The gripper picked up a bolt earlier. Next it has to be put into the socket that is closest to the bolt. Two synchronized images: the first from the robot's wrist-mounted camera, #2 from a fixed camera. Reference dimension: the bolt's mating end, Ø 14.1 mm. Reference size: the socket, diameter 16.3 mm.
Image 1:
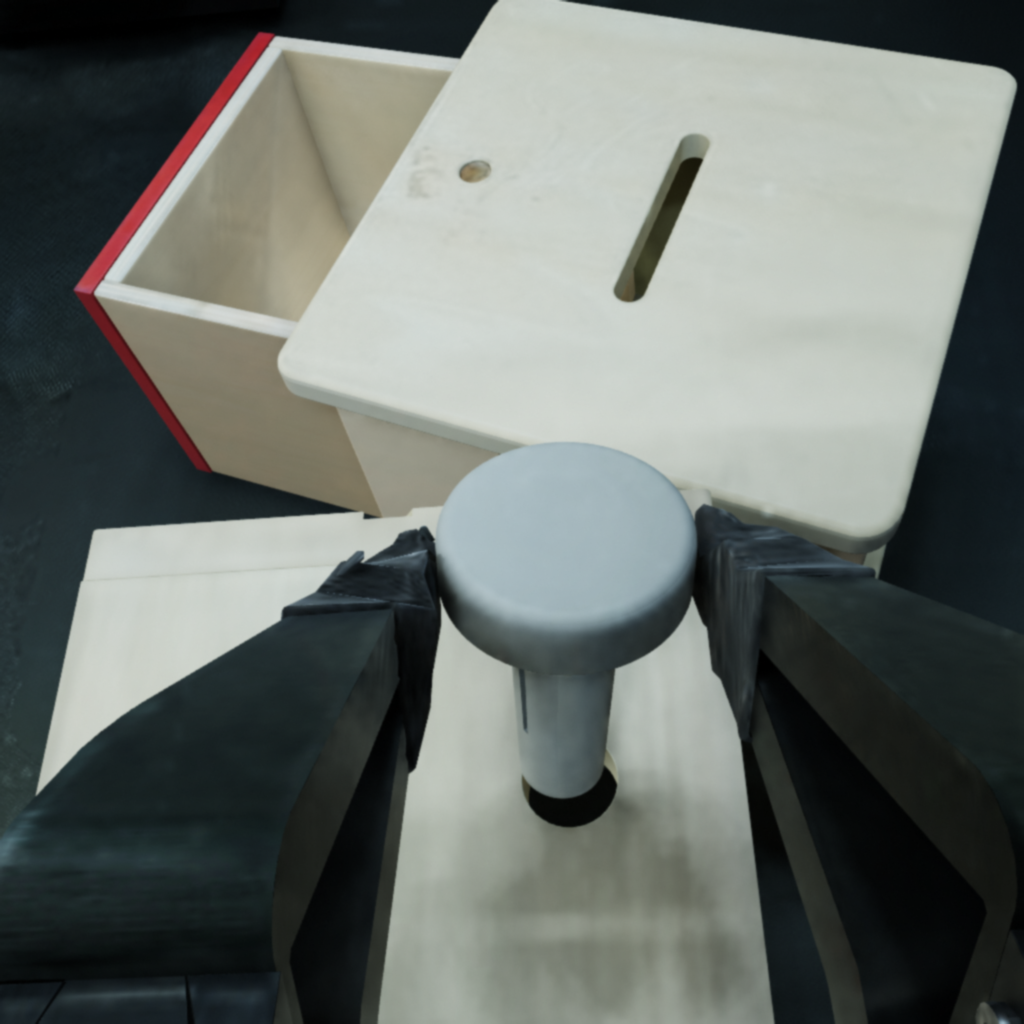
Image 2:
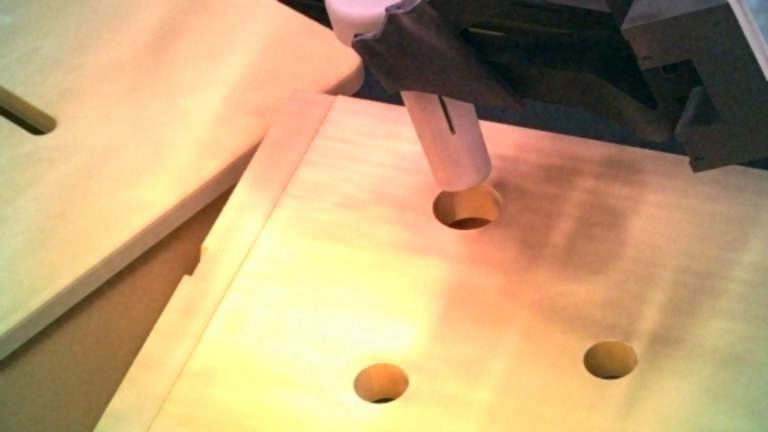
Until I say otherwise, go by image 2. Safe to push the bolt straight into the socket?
Not yet. Swing the bolt's rear end 11° right and 11° closer to the camera, pivoting on its leading end. Then slide it straight in.
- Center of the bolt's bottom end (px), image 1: (561,762)
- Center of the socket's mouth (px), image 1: (569,778)
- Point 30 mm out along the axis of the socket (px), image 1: (555,718)
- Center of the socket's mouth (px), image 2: (467,205)
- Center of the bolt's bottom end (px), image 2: (464,175)
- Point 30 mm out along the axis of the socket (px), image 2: (457,110)
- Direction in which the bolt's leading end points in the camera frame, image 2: [0.30, 0.80, 0.52]
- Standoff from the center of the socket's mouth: 1.03 cm
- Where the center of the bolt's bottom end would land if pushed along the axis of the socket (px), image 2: (467,207)
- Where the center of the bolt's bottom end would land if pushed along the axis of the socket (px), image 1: (566,780)
